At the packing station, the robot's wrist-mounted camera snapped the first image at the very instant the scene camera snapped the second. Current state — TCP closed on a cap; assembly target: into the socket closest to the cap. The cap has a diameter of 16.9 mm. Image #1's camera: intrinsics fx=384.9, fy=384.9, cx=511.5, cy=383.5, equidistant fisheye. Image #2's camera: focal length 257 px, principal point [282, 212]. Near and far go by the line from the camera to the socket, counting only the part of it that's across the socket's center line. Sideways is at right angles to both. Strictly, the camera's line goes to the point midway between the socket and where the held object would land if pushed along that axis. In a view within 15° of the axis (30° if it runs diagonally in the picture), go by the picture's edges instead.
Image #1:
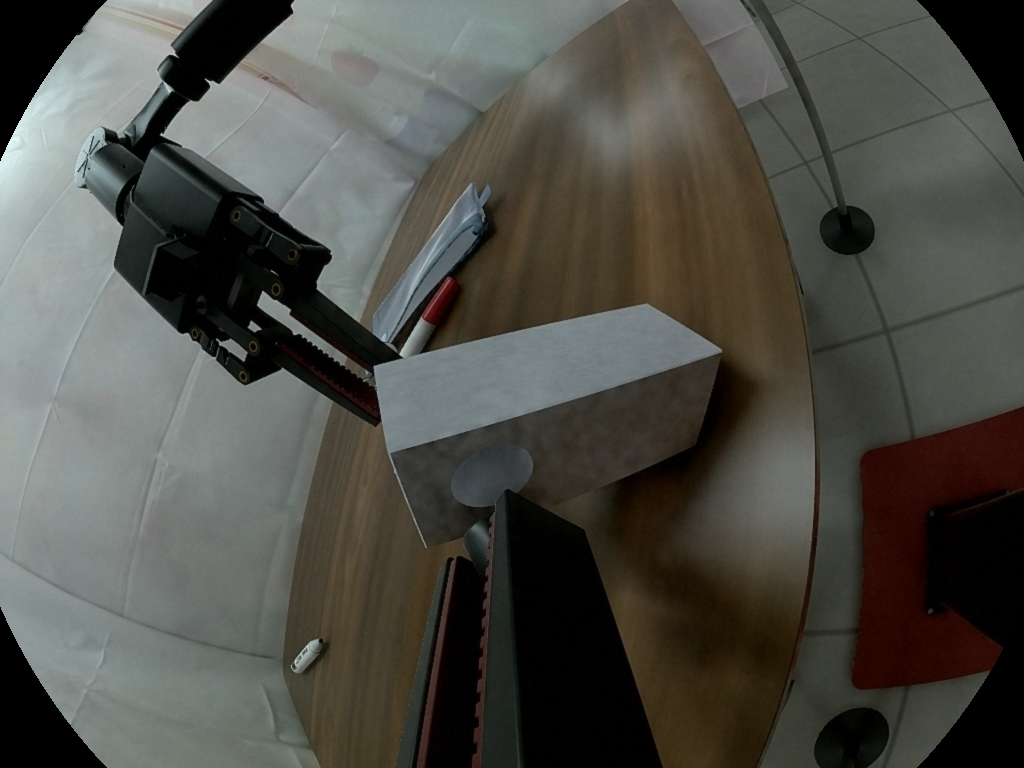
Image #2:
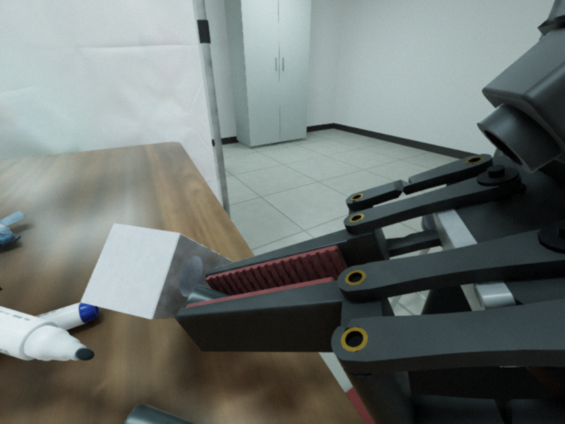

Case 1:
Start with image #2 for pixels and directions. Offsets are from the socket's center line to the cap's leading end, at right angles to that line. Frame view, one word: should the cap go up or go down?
up
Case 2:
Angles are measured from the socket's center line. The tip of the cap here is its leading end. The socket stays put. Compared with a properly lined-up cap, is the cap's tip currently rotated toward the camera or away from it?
The tip is rotated 7° toward the camera.
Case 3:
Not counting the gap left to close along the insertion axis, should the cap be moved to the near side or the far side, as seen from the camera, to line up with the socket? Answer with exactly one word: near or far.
far
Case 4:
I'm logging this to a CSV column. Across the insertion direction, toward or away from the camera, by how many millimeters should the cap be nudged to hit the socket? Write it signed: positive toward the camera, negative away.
-3.4
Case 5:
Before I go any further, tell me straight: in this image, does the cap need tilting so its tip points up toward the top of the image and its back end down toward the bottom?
No
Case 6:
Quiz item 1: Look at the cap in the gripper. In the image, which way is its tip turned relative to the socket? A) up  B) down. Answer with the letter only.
A
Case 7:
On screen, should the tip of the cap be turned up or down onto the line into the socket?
down
